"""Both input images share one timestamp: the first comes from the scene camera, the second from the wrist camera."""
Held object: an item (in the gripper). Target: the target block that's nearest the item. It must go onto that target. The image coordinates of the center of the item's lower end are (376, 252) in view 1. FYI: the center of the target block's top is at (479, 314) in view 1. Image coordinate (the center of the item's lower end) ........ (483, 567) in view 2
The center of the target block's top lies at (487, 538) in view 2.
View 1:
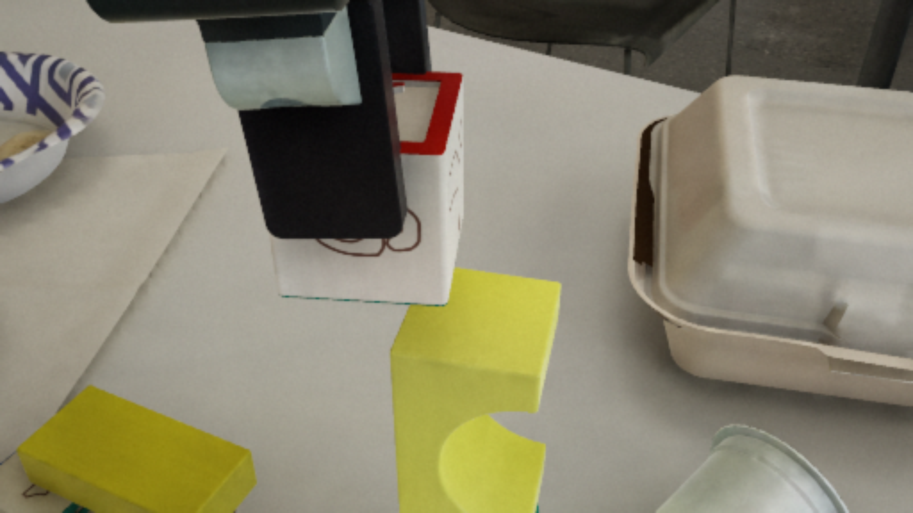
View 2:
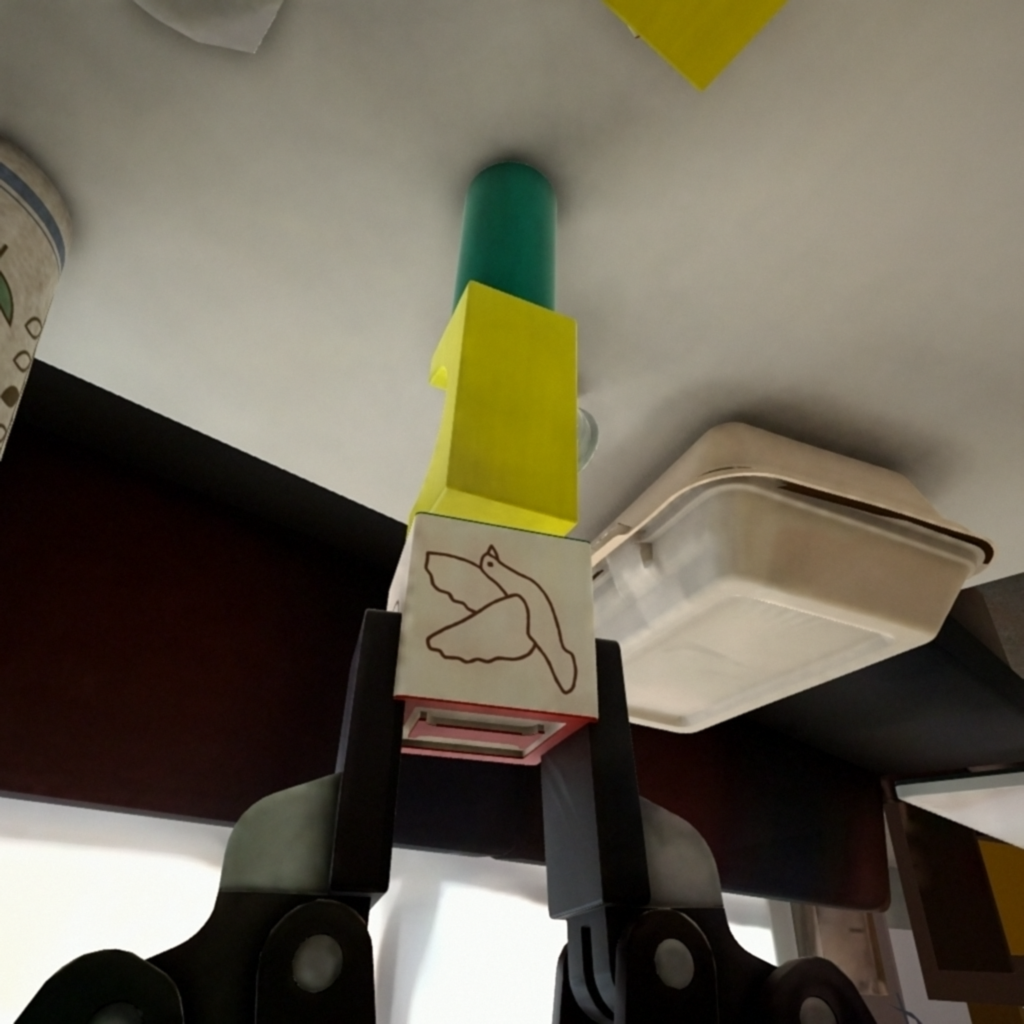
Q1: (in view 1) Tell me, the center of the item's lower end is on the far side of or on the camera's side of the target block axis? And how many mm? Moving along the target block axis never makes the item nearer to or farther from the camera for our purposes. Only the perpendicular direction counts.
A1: 2.2 mm to the camera's side
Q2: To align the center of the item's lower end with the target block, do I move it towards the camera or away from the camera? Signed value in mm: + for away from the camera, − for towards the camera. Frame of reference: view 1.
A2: 2.2
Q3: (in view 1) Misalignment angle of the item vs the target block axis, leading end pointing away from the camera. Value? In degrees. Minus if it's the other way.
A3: -1
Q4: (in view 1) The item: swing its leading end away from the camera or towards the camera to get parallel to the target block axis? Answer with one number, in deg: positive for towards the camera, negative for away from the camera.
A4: -1
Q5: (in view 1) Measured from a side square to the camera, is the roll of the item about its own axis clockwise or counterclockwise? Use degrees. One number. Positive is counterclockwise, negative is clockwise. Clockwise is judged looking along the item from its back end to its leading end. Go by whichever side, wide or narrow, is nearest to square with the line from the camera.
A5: -13
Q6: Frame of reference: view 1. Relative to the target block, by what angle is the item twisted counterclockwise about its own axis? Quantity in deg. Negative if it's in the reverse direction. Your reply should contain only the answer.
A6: 7
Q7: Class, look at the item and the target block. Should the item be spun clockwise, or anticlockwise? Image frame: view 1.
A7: clockwise
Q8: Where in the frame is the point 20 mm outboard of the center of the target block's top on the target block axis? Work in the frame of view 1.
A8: (482, 232)
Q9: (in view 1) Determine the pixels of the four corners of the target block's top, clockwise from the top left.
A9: (427, 261), (562, 281), (541, 376), (387, 350)
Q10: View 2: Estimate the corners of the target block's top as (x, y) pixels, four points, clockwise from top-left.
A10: (445, 487), (580, 523), (521, 579), (402, 552)
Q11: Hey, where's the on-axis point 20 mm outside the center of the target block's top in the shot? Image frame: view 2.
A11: (482, 624)
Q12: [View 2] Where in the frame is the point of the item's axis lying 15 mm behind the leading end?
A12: (479, 646)
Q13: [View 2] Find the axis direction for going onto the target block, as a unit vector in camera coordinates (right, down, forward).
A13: [0.04, -0.85, 0.53]
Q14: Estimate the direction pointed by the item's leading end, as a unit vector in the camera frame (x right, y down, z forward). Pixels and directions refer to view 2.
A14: [0.02, -0.84, 0.54]
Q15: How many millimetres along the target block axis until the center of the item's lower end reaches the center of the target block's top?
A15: 17.3 mm
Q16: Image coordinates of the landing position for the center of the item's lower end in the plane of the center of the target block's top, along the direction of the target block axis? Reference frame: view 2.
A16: (489, 487)
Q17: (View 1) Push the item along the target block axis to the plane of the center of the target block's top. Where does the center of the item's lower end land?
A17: (380, 322)
